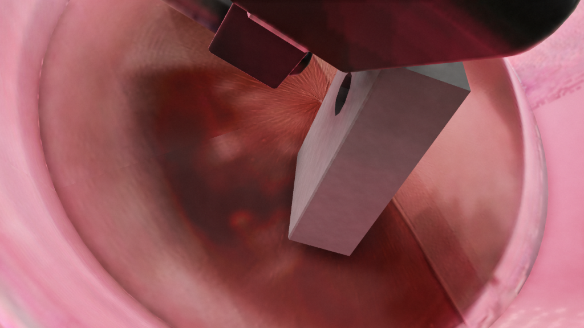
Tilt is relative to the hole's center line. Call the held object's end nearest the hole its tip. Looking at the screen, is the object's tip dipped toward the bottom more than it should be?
Yes
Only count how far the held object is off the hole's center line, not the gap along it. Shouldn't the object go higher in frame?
No
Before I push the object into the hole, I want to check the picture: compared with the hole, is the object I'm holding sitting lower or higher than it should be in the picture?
higher
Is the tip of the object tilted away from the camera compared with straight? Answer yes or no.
yes
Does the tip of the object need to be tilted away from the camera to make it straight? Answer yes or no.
no
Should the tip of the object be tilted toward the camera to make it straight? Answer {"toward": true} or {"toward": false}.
{"toward": true}
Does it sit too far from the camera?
No.
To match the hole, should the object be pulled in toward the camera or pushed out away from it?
Pushed out
